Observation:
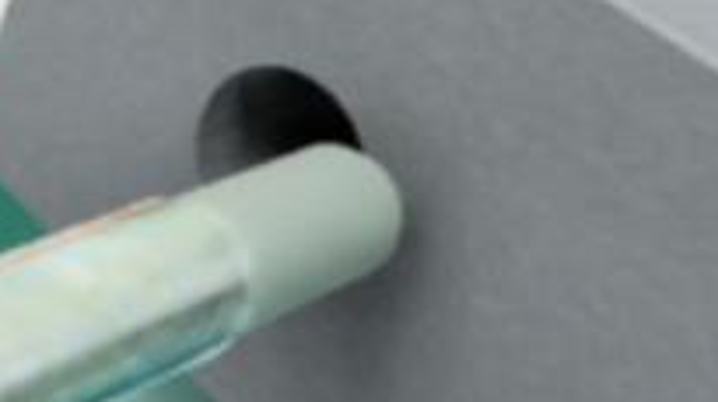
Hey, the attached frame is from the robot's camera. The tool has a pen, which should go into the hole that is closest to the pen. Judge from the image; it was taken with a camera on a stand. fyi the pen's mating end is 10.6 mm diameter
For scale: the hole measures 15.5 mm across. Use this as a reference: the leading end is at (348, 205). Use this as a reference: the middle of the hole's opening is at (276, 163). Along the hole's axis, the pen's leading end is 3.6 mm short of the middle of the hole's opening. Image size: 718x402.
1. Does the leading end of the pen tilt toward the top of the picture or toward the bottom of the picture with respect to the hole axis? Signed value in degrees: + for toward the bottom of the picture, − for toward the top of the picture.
-1.4
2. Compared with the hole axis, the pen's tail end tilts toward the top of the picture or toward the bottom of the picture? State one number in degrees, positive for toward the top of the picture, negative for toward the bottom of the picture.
-1.4
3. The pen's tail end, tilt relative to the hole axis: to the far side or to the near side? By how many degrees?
0.6° to the far side
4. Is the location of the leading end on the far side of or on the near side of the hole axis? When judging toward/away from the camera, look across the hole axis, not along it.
Near side
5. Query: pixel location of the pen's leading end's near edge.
(405, 186)
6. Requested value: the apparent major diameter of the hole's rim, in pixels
200
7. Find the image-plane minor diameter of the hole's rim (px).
162
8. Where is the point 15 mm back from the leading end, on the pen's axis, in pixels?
(210, 263)
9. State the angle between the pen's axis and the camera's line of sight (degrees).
38.0
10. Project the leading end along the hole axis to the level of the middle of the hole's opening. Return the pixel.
(378, 193)
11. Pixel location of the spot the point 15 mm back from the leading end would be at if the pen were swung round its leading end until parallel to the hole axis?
(210, 257)
